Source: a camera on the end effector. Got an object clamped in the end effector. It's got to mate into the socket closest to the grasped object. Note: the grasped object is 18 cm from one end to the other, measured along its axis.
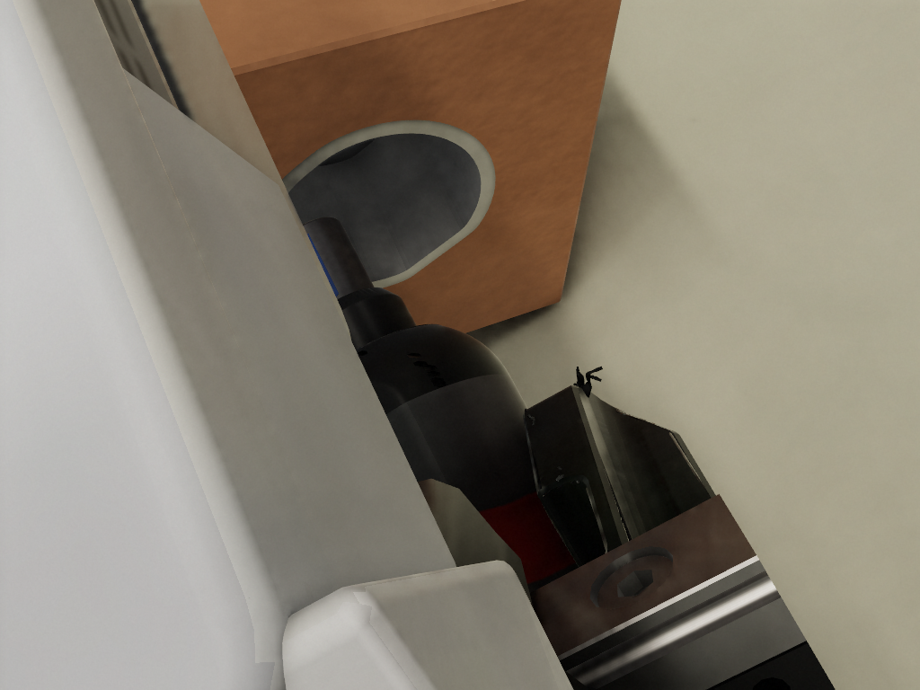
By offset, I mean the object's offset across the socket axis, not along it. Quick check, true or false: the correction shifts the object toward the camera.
False
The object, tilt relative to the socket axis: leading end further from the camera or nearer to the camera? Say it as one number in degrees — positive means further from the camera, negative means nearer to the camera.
-12
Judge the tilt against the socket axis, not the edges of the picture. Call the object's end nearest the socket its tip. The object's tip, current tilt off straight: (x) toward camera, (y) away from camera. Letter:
x
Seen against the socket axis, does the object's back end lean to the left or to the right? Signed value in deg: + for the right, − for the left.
+4
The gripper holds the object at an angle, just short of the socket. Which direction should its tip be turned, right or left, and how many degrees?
Right, 4 degrees
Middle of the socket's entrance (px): [380, 215]
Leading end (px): [311, 234]
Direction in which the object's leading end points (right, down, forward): [-0.45, -0.85, 0.26]
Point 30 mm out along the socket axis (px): [446, 359]
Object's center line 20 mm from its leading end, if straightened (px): [351, 333]
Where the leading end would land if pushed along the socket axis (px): [306, 222]
